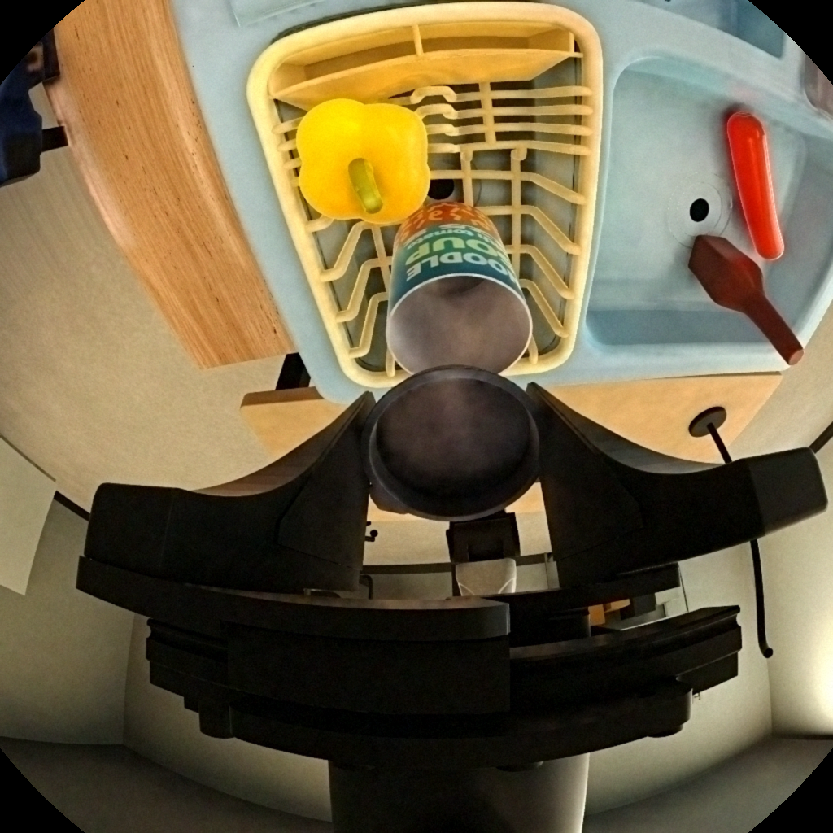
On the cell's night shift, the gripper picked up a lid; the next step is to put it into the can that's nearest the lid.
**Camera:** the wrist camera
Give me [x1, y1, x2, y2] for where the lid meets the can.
[280, 180, 640, 540]
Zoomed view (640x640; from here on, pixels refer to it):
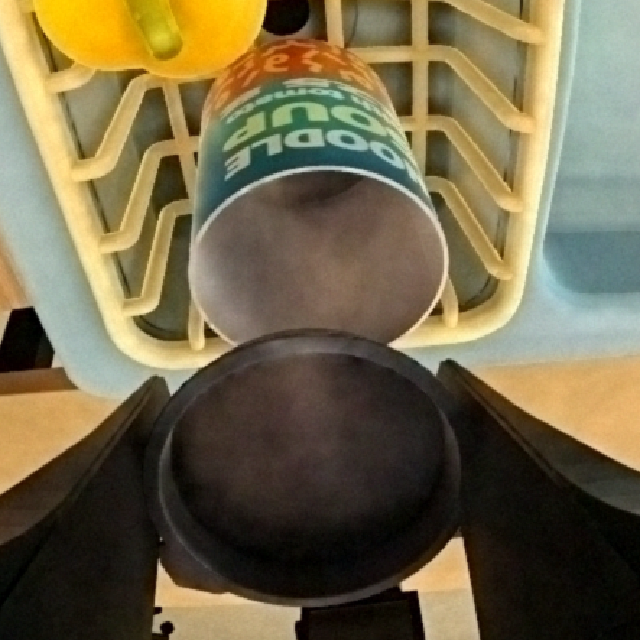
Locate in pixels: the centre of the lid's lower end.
(308, 458)
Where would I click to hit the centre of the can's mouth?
(320, 278)
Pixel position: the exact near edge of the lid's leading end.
(292, 328)
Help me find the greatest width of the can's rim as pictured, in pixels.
251
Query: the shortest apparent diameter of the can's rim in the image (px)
192
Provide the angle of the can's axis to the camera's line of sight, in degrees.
41
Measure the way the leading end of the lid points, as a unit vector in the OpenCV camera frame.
[0.04, -0.51, 0.86]
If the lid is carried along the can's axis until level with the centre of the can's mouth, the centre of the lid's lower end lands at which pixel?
(296, 319)
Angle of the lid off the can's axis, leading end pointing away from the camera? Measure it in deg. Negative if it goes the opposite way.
+22
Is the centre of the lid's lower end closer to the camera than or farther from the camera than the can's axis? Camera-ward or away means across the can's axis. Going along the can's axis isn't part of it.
Farther
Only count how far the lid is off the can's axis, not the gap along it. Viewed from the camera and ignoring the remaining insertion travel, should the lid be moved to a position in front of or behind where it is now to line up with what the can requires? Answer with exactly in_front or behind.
in_front
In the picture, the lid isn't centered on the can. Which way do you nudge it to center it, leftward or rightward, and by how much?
Rightward, 7 mm
